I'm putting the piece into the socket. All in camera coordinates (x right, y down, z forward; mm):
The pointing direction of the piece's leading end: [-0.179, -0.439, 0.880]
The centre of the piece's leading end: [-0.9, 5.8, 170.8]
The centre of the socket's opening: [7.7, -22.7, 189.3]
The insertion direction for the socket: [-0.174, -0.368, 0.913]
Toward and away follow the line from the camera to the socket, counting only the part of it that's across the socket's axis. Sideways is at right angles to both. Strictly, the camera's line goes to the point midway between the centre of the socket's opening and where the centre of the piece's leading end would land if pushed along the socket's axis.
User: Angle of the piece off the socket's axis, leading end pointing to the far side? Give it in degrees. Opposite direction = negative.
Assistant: -4
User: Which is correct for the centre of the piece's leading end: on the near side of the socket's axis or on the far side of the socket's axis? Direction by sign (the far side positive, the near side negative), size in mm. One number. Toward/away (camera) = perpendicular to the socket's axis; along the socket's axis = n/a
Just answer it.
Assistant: 10.6
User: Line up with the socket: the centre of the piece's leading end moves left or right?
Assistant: Right
